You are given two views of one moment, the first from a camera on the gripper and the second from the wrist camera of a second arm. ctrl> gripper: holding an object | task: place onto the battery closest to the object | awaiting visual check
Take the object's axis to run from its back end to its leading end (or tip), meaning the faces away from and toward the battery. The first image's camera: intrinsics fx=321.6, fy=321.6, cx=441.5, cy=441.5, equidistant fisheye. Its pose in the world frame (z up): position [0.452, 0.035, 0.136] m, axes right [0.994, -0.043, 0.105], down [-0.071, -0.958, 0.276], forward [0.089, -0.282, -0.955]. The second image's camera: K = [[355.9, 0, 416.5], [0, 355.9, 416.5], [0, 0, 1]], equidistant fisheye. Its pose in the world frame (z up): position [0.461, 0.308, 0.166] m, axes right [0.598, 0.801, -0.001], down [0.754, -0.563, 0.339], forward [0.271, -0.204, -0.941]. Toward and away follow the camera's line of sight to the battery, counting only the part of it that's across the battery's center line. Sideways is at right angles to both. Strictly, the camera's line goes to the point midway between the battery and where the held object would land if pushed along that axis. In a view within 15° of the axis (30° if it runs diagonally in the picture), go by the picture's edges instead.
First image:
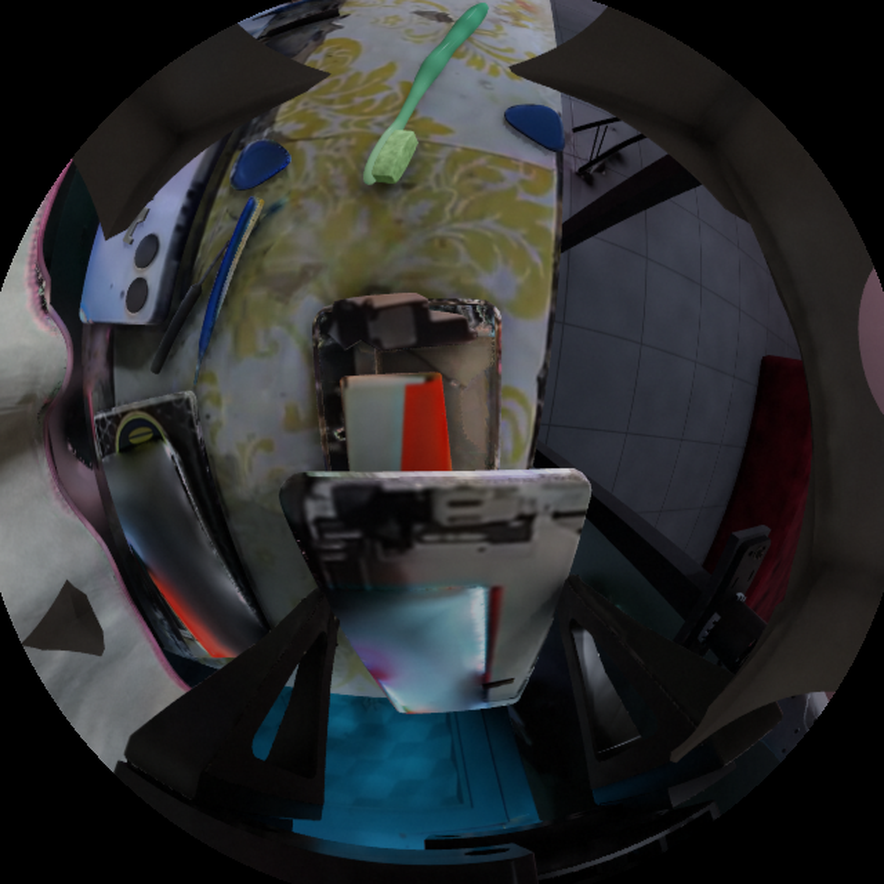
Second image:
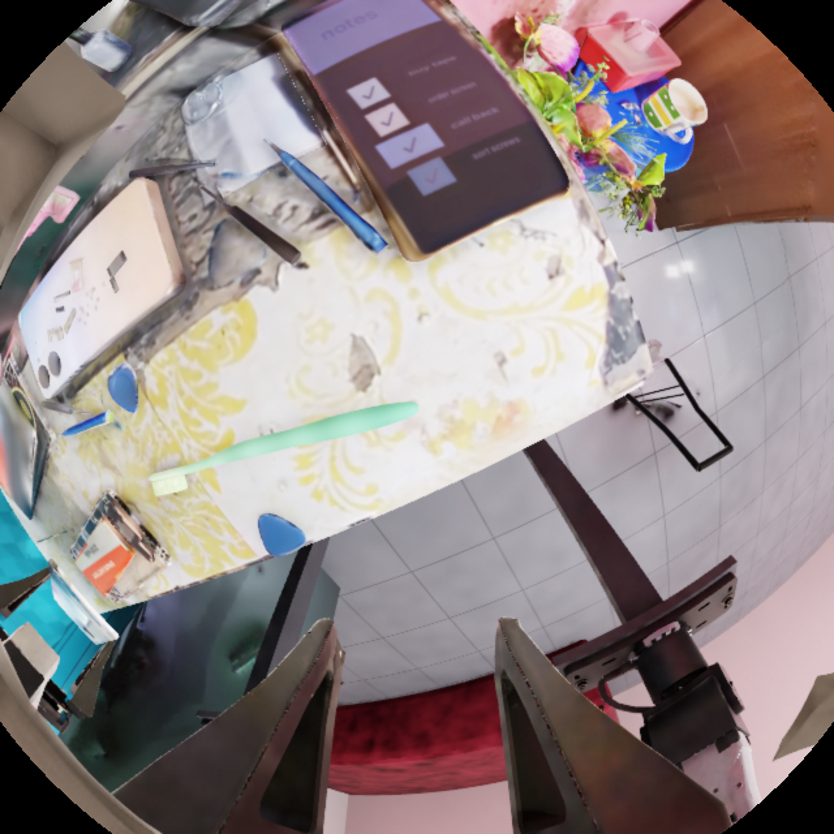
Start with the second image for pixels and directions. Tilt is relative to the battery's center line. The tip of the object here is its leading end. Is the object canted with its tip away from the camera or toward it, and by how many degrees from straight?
Tip toward the camera, 9°

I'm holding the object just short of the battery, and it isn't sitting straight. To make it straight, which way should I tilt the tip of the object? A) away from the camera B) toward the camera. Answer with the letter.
A

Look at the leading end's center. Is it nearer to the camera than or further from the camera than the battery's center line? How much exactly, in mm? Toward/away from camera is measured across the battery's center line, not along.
Further, 33.9 mm

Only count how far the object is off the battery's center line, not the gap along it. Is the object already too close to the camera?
No
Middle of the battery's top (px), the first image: (410, 521)
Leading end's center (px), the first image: (445, 645)
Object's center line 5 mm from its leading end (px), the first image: (446, 656)
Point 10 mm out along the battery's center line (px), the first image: (411, 533)
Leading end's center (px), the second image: (77, 608)
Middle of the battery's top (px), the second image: (102, 563)
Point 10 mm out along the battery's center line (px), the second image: (96, 570)
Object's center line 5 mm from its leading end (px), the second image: (74, 612)
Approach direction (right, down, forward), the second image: [0.00, -0.34, 0.94]
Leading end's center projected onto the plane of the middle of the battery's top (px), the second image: (101, 580)
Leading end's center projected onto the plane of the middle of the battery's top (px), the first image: (435, 578)
